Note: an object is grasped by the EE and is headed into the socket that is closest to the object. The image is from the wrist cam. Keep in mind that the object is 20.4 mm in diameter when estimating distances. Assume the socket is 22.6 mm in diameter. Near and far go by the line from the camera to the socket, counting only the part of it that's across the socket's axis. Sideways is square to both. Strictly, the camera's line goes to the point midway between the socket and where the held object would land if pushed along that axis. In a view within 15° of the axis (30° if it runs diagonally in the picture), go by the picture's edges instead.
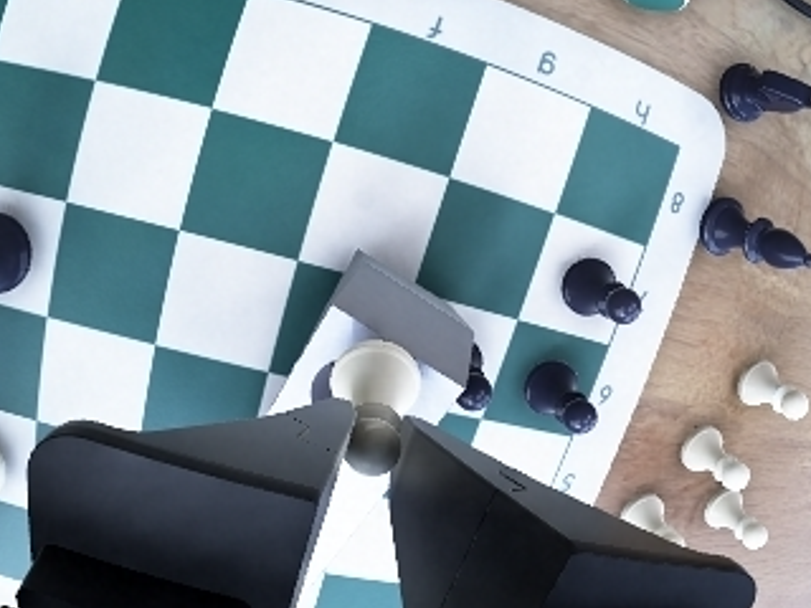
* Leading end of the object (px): (375, 377)
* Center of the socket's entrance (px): (354, 399)
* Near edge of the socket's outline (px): (372, 362)
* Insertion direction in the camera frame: [0.11, -0.36, 0.93]
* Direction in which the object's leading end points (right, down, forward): [-0.05, -0.46, 0.89]
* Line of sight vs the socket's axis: 31 degrees
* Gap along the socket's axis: 3.2 mm
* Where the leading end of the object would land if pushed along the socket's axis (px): (378, 371)

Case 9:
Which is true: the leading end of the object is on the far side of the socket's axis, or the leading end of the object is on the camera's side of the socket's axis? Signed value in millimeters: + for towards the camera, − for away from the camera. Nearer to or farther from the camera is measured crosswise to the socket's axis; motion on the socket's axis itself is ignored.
+9.8

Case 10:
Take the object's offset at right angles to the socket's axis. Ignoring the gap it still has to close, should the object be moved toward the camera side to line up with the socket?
No

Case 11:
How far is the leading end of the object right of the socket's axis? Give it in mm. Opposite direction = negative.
+2.1

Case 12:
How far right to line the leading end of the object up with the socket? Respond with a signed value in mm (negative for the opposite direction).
-2.1

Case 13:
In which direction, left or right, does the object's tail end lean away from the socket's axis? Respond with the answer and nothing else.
Right
